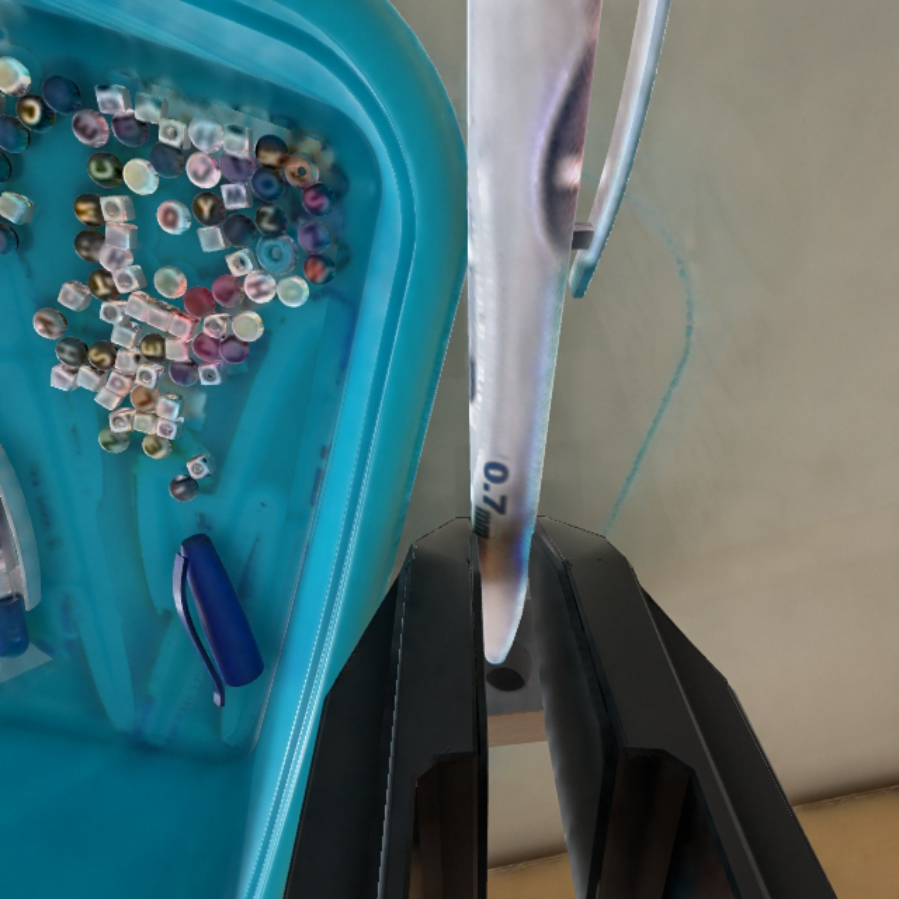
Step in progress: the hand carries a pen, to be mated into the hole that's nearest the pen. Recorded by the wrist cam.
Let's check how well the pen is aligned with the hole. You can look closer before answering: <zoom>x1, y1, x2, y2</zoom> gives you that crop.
<zoom>410, 510, 610, 710</zoom>
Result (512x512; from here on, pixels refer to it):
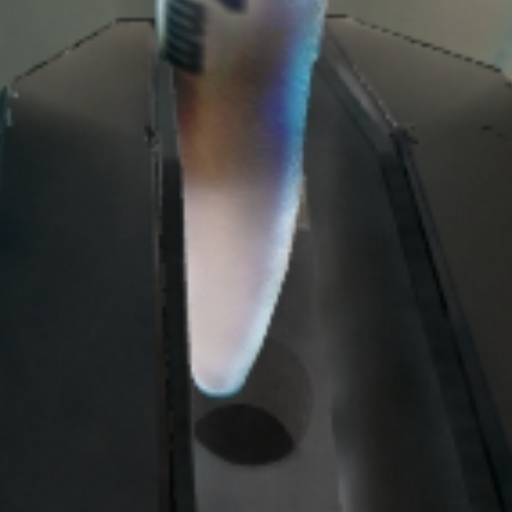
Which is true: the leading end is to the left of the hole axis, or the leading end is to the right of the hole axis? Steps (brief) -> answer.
Leading end at (218, 378), hole at (248, 397)
Gap along the axis ≈ 3.9 mm
Pushed straight in, it lands at (217, 393)
Its miss has a component of 30.7 px to the left
Scale that way ≈ 13.21 px/mm
Offset = 30.7 / 13.21 = 2.3 mm
Final answer: Left
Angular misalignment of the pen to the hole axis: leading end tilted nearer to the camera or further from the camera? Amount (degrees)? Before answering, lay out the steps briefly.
If it were straight, the pen would be seen about 16° from end-on
It's seen about 30° from end-on
Its back end leans 30 - 16 = 14° further from the camera, so its leading end points nearer to the camera
Final answer: Nearer, 14°
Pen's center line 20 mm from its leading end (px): (229, 221)
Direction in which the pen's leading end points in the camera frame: [0.01, 0.74, 0.68]
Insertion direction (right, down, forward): [0.04, 0.56, 0.83]
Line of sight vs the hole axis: 16°
